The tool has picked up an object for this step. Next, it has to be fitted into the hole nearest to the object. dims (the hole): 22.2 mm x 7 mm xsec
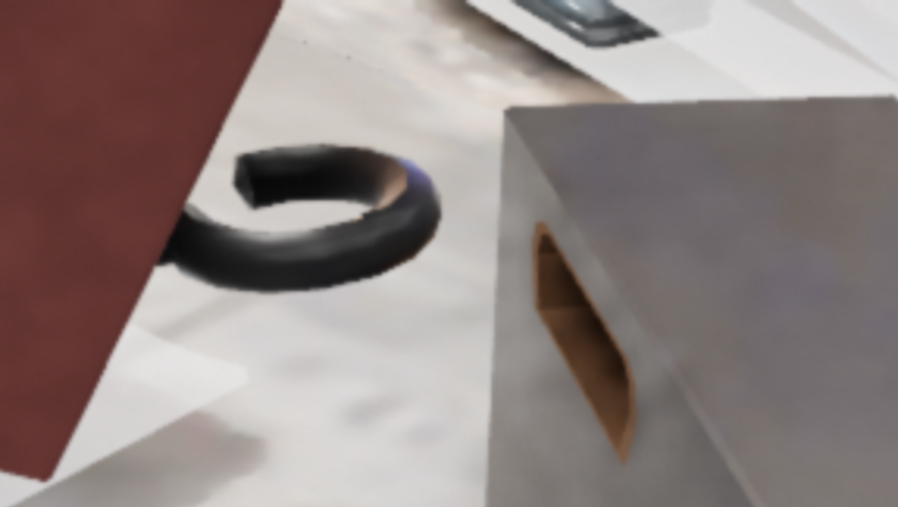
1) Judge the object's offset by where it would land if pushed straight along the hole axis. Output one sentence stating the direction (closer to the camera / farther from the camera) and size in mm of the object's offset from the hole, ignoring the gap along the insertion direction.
The object is 9 mm farther from the camera.
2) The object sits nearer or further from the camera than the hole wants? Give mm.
Further, 9 mm.
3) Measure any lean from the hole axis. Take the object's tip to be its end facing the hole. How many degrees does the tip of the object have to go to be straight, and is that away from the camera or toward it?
4°, away from the camera
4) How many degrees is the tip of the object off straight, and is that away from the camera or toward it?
4°, toward the camera
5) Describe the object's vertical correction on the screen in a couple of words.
Move it down
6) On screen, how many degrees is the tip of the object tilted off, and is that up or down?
6°, up
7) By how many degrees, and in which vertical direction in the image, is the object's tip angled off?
6° up
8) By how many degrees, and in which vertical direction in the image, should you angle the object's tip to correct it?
6° down
